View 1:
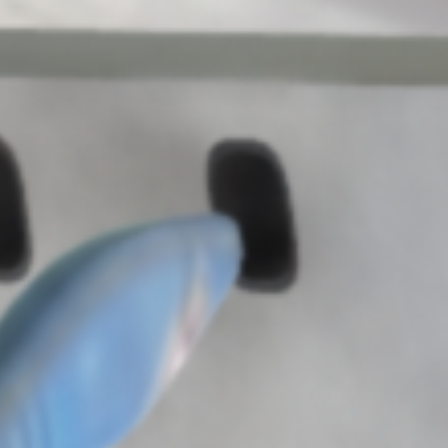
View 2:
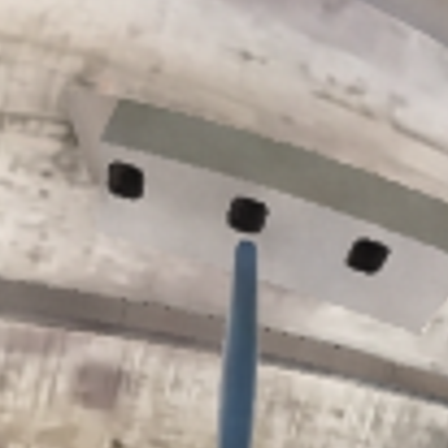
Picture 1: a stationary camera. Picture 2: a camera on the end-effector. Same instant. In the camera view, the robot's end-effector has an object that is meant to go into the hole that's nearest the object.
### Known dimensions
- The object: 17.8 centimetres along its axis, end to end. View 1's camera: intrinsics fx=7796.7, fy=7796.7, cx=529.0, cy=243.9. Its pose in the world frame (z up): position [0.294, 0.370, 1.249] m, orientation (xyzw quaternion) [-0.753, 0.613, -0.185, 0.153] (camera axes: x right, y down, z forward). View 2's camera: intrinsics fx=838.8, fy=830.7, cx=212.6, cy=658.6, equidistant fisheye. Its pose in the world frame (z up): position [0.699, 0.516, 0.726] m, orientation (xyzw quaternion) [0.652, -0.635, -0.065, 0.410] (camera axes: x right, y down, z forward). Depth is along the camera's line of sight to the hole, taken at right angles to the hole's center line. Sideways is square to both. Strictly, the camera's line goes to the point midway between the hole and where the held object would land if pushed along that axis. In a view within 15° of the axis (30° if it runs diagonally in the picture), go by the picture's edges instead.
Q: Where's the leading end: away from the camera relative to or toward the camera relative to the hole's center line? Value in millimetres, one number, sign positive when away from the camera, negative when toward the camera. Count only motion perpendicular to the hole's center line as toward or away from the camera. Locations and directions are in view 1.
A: -1.9
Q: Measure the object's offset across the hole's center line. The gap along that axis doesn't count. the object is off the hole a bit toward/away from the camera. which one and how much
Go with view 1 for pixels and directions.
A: toward, 1.9 mm
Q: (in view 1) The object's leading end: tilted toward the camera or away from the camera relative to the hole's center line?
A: away
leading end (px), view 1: (225, 236)
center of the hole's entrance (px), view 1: (252, 216)
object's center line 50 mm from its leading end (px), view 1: (51, 380)
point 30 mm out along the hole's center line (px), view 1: (97, 305)
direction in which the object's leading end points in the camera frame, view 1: [0.30, -0.28, 0.91]
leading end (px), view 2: (246, 240)
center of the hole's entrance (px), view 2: (247, 216)
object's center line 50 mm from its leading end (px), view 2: (236, 411)
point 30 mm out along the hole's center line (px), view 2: (216, 305)
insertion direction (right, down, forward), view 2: [0.27, -0.96, 0.10]
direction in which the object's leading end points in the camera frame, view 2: [0.06, -0.99, 0.10]
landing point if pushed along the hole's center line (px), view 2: (254, 217)
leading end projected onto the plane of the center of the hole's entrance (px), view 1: (267, 212)
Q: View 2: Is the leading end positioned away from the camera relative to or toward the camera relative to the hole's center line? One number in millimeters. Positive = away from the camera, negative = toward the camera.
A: -0.5
